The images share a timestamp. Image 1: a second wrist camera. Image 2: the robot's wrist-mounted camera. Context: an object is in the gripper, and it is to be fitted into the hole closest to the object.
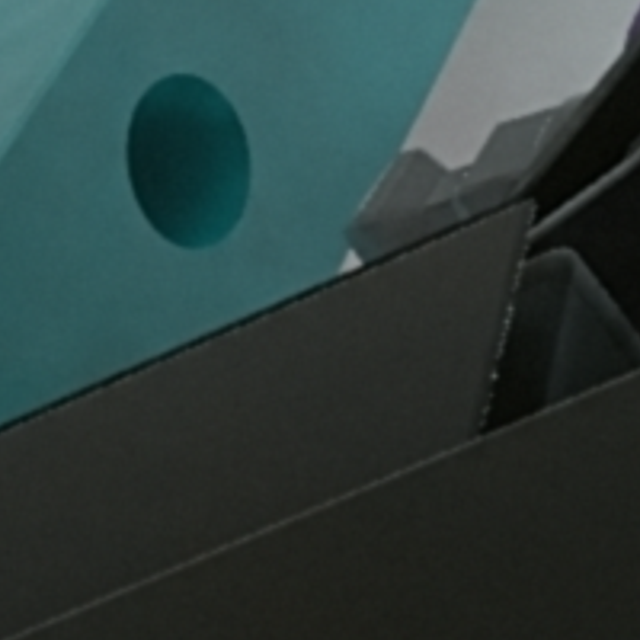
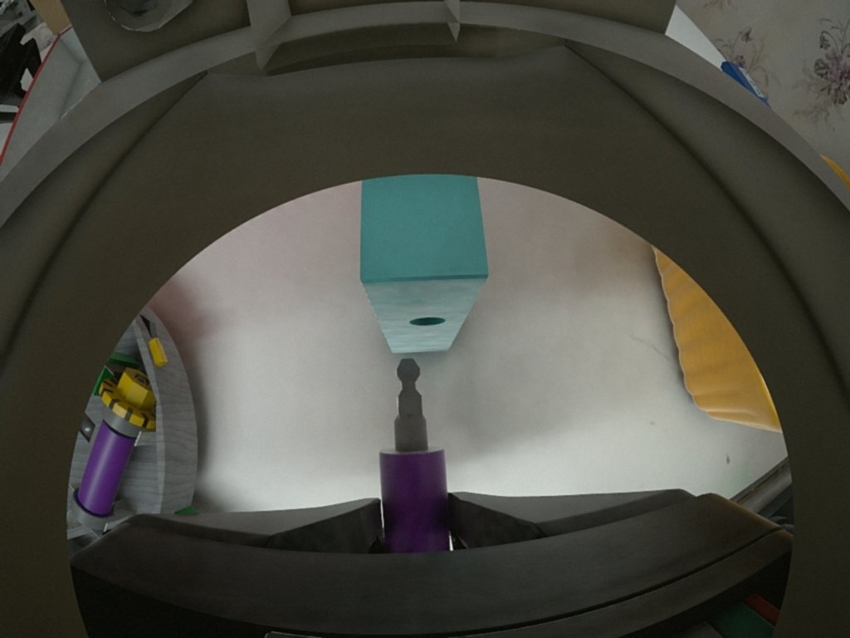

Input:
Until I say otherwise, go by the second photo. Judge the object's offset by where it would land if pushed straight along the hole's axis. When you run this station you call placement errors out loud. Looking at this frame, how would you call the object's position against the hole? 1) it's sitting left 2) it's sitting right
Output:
1
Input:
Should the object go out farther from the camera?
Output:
Yes
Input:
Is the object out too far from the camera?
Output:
No
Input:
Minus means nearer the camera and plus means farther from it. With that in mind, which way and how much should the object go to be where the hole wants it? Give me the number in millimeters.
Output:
+3.8 mm
